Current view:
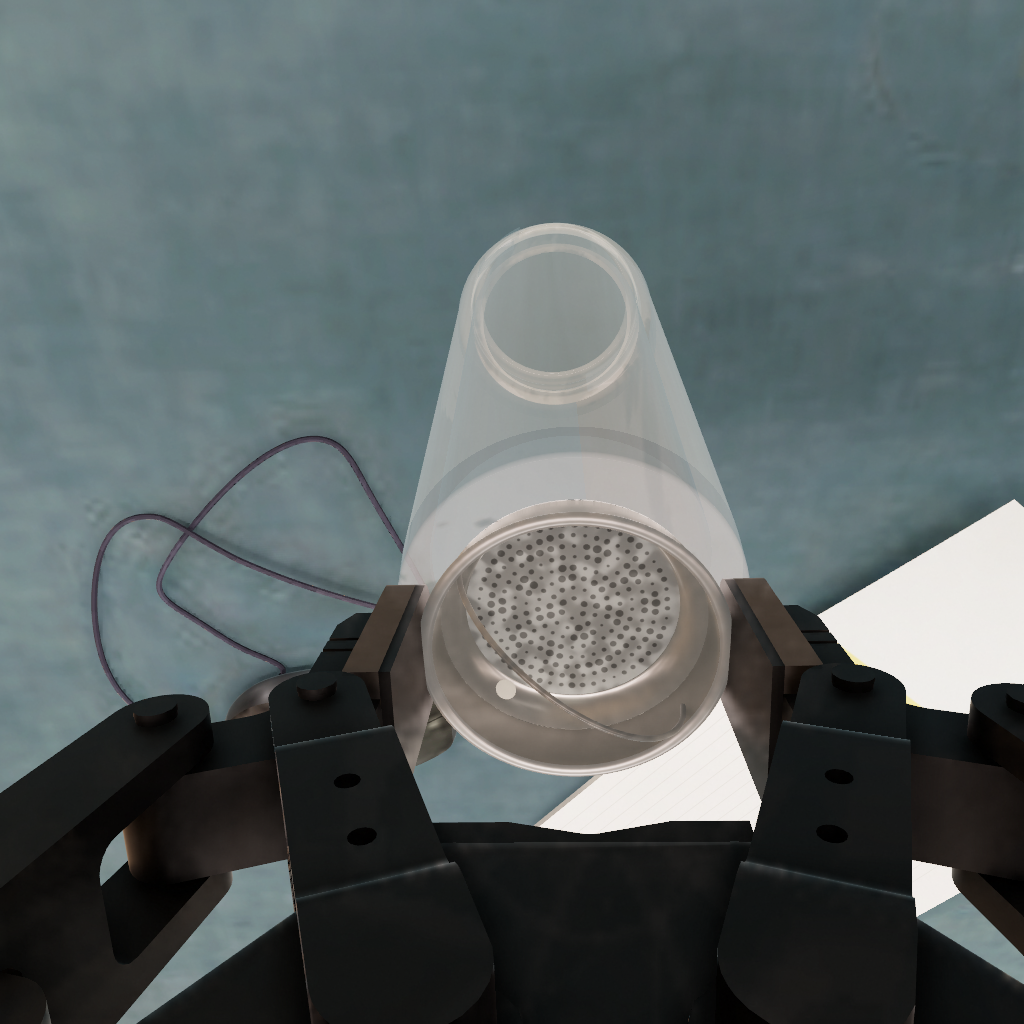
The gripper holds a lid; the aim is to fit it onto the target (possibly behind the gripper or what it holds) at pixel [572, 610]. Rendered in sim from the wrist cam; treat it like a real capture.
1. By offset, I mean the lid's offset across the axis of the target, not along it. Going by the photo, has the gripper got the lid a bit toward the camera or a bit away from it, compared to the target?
A bit toward the camera, 6 mm.
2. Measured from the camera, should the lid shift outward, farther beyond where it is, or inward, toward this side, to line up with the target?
Outward
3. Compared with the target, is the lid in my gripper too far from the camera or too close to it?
It's too close to the camera.
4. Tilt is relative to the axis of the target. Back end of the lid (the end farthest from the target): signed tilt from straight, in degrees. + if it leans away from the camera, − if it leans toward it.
-4°
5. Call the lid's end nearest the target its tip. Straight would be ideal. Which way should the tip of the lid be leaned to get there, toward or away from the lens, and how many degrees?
Toward the lens, 4°
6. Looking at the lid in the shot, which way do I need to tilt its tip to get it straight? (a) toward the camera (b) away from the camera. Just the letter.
a
